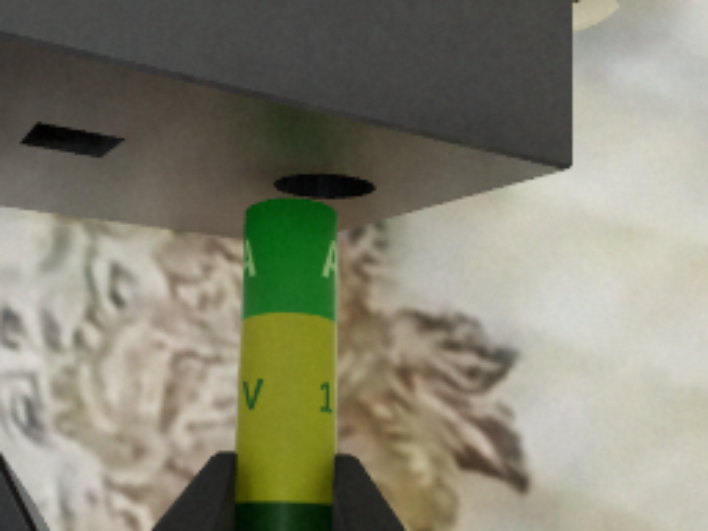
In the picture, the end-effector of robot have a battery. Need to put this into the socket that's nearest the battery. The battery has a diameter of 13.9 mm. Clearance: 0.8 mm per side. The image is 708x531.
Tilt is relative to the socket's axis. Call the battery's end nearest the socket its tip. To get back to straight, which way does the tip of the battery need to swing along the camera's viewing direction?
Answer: Toward the camera

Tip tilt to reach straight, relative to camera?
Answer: 11° toward the camera.

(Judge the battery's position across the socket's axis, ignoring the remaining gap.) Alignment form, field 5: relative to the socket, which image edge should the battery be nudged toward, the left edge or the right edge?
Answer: Right edge

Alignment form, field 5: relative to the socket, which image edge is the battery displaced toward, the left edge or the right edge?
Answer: Left edge

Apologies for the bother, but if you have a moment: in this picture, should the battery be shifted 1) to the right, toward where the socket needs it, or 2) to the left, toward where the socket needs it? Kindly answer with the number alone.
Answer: 1
